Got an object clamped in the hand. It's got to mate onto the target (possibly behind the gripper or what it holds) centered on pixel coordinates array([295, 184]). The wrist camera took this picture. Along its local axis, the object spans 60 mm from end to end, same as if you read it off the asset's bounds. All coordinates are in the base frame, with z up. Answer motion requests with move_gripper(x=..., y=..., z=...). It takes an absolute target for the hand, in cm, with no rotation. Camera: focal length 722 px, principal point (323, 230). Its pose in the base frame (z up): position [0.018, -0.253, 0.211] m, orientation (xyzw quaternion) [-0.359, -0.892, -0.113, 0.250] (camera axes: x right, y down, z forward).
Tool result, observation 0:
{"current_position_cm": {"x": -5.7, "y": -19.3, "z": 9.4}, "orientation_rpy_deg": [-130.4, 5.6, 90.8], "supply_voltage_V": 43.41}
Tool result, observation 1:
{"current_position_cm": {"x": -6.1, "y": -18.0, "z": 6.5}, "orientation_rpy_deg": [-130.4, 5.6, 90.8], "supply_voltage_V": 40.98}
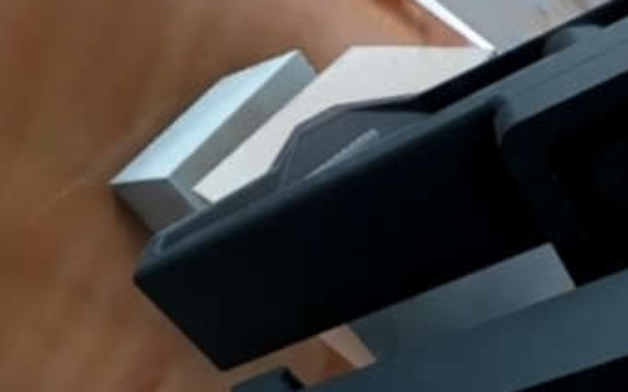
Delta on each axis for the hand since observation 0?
{"x": -0.4, "y": 1.3, "z": -2.9}
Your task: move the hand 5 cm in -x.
move_gripper(x=-11.1, y=-18.0, z=6.5)
